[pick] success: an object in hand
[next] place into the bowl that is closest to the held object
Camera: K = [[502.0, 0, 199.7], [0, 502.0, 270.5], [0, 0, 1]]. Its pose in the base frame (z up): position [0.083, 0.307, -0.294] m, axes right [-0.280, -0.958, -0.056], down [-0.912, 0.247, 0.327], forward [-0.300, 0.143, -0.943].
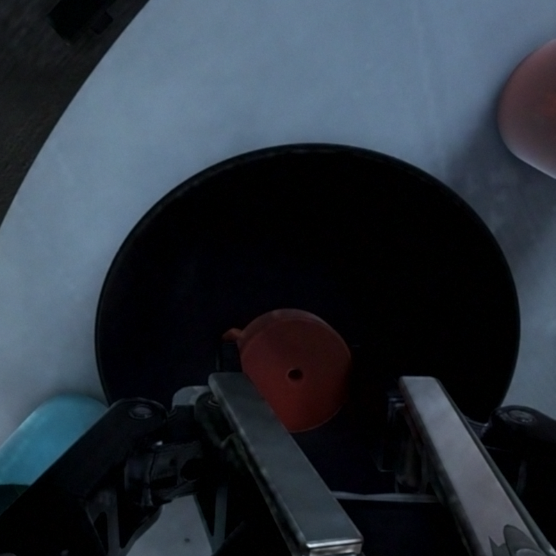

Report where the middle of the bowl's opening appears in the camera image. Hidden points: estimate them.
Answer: [298, 356]

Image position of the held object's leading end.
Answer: [286, 362]

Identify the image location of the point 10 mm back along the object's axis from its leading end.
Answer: [292, 373]

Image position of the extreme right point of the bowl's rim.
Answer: [510, 312]

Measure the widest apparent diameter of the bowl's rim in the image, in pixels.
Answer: 413 px

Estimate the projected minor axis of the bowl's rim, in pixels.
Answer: 362 px

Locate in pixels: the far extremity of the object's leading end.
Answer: [299, 413]

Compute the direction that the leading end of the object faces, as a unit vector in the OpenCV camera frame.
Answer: [-0.03, -0.14, 0.99]

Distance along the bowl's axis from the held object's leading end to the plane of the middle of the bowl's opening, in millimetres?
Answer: 31 mm

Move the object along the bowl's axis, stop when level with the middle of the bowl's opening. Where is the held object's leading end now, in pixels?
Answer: [278, 324]

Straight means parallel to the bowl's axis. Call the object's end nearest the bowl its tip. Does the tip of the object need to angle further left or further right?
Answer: Further right

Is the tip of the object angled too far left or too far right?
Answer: Too far left

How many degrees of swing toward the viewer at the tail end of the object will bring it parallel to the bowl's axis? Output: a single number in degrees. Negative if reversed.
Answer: -9.4

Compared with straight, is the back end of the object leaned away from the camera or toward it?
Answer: Toward the camera

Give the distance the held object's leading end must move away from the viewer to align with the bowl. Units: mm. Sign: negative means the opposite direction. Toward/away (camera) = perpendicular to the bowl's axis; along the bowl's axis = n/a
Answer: 16

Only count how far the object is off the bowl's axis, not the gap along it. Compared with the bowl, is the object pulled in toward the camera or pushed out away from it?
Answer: Pulled in

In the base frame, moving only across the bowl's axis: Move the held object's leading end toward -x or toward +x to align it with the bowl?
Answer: -x

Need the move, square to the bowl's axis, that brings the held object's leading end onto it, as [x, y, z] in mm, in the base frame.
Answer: [-16.1, -4.7, 0.0]

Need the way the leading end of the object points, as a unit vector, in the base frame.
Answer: [-0.16, 0.14, -0.98]

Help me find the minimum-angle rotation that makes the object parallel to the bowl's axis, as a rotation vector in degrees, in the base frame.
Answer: [-8, -9, 0]
